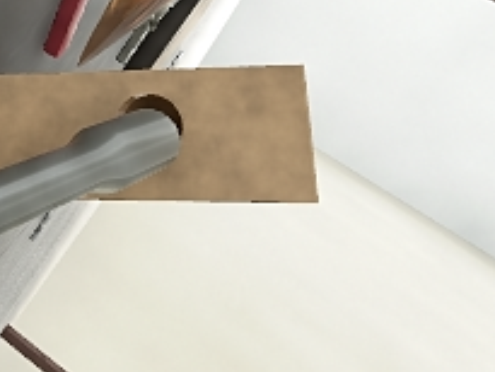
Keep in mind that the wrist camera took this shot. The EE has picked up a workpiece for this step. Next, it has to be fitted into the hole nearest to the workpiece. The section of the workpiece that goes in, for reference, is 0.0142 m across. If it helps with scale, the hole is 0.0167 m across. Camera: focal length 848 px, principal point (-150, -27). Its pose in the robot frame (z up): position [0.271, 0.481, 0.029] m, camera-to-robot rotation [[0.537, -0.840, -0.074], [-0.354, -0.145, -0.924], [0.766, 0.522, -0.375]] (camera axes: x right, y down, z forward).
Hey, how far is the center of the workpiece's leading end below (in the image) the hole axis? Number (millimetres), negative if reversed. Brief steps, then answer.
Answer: Leading end at (149, 138), hole at (148, 125)
Gap along the axis ≈ 23.2 mm
Pushed straight in, it lands at (152, 135)
Its miss has a component of 10.2 px toward the bottom of the picture
Scale that way ≈ 3.88 px/mm
Offset = 10.2 / 3.88 = 2.6 mm
=> 2.6
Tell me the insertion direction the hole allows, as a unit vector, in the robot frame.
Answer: [0.00, -1.00, 0.00]
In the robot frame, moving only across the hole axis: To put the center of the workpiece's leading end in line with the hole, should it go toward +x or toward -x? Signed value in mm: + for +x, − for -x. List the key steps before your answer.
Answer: Move to the right ≈ -0.7 mm, along [0.57, 0.00, 0.82]
Move toward the bottom of the picture ≈ -2.6 mm, along [-0.82, 0.00, 0.57]
x: -0.7 × 0.57 + -2.6 × -0.82 = 1.7 mm
=> 1.7
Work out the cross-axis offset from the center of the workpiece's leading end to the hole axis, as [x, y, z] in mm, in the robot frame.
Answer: [1.8, 0.0, -2.1]
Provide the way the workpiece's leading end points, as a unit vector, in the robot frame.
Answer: [0.30, -0.93, 0.21]
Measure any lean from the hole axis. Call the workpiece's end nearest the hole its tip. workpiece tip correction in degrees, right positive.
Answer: -20
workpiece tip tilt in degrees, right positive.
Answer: 20
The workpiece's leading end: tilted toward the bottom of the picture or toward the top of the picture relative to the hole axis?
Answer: up
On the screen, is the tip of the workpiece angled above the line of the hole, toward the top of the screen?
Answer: Yes
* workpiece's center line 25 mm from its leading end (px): (105, 157)
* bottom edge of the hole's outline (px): (150, 158)
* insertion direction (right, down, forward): [0.35, 0.15, 0.92]
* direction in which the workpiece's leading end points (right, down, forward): [0.65, -0.01, 0.76]
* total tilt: 21 degrees
